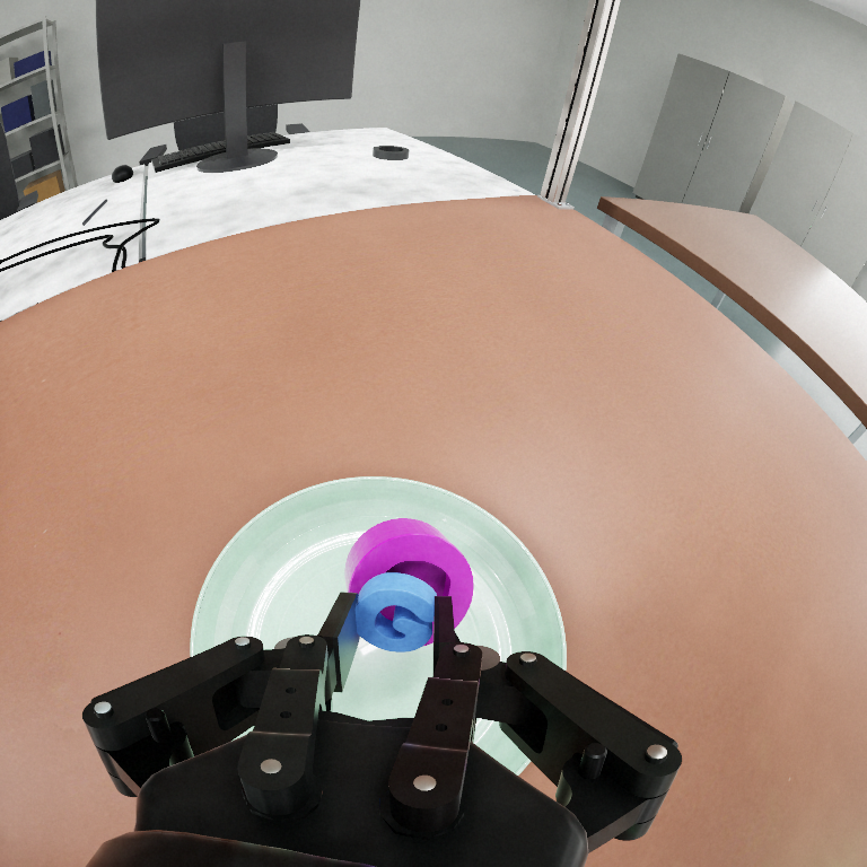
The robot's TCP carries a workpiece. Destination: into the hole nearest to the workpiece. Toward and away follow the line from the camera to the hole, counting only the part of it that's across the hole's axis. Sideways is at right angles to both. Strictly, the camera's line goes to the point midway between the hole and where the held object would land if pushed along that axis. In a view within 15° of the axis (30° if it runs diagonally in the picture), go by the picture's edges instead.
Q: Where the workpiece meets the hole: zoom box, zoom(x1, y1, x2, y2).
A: zoom(330, 500, 510, 680)
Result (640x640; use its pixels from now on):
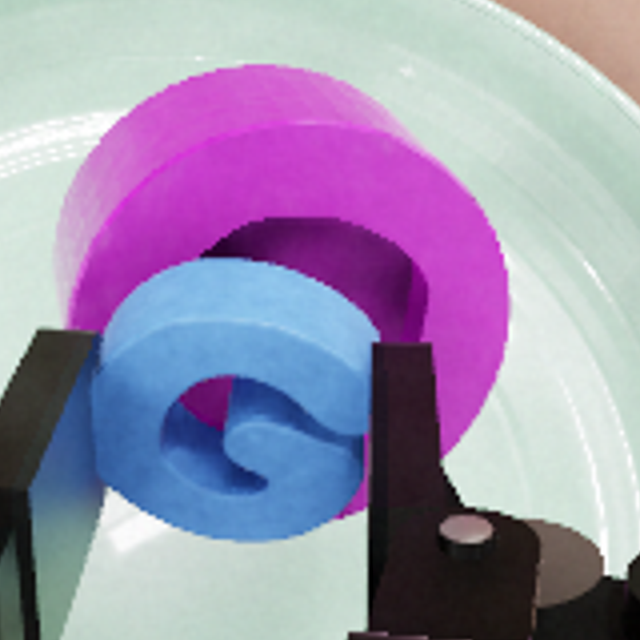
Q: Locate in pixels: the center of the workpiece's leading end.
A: [239, 369]
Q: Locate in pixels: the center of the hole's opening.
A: [295, 337]
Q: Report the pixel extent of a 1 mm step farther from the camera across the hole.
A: 7.5
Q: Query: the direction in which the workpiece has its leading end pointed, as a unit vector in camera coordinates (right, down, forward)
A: [0.00, -0.22, 0.97]
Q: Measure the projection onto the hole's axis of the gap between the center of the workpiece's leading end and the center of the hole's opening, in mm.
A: 7.6 mm
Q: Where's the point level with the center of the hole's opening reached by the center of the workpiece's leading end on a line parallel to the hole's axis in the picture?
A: [227, 341]
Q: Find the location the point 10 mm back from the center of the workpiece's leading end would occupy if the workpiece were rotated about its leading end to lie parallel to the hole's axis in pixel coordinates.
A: [255, 407]
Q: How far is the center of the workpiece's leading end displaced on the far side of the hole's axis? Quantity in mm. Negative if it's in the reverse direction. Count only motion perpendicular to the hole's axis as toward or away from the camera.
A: -3.2
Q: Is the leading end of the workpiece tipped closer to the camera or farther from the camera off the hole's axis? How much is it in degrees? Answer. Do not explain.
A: closer, 4°
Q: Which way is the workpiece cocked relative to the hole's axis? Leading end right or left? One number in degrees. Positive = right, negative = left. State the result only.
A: 17
